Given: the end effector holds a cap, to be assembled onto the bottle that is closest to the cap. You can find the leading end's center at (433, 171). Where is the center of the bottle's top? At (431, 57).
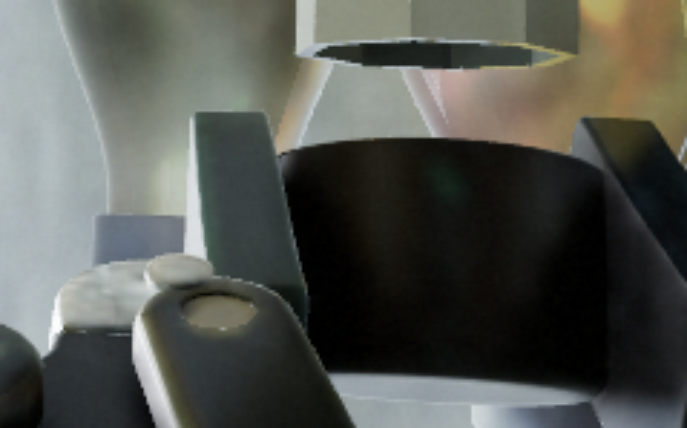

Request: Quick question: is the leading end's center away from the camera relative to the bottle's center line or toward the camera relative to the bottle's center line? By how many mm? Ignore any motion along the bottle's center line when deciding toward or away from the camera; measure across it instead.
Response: Can't tell exactly from this view: somewhere between 5.0 mm toward and 6.0 mm away. A closer look or another angle would help.
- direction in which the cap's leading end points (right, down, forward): [0.07, -0.97, 0.24]
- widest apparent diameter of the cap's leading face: 344 px
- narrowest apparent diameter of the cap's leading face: 65 px
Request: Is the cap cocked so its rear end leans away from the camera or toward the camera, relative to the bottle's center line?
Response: toward
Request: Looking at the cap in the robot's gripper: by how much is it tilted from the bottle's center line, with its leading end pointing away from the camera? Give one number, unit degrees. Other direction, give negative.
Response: +9
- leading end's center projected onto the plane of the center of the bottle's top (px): (434, 57)
